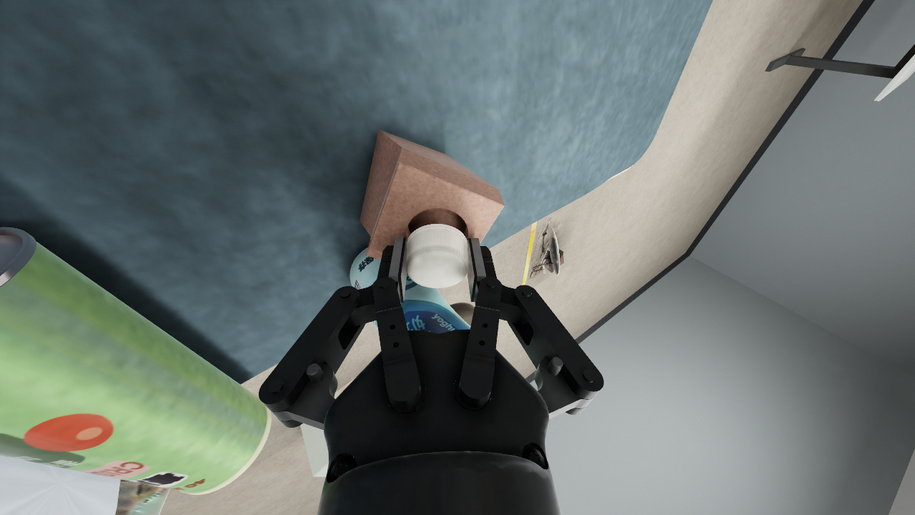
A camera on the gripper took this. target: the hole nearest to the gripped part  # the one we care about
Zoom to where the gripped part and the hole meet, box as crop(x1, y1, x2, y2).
crop(360, 190, 490, 320)
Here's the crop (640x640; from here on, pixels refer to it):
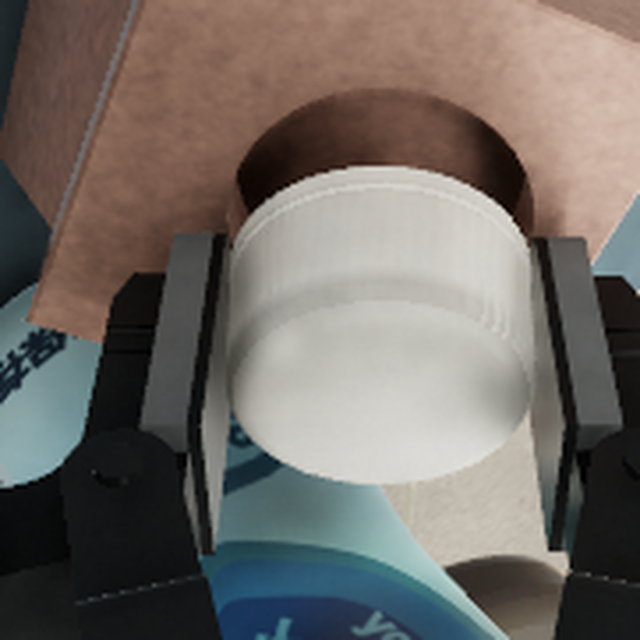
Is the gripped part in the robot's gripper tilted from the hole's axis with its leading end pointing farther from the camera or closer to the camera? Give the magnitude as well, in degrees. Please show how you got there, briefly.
Leading end at (381, 276)
20 mm back along its center line: (382, 394)
If it were straight, that would be at (382, 375)
The difference has a component of 20.3 px farther from the camera
At about 6.04 px/mm, that's 20.3 / 6.04 = 3.4 mm
Its tail end leans asin(3.4 / 20) = 10° that way, so its leading end points closer to the camera
So: 10° closer
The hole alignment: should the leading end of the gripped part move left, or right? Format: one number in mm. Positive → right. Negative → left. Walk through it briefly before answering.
Leading end at (381, 276), hole at (382, 222)
Gap along the axis ≈ 6.1 mm
Pushed straight in, it lands at (380, 249)
Its miss has a component of 2.1 px left
Scale that way ≈ 7.38 px/mm
Offset = 2.1 / 7.38 = 0.3 mm
So: 0.3
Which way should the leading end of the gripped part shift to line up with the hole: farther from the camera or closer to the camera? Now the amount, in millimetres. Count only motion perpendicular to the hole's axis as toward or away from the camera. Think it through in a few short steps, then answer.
Leading end at (381, 276), hole at (382, 222)
Gap along the axis ≈ 6.1 mm
Pushed straight in, it lands at (380, 249)
Its miss has a component of 26.7 px farther from the camera
Scale that way ≈ 5.99 px/mm
Offset = 26.7 / 5.99 = 4.5 mm
So: 4.5 mm closer
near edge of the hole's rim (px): (380, 88)
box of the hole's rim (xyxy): [228, 89, 533, 338]
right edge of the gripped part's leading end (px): (531, 275)
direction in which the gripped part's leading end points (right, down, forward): [-0.05, -0.76, 0.65]
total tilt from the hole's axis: 10°
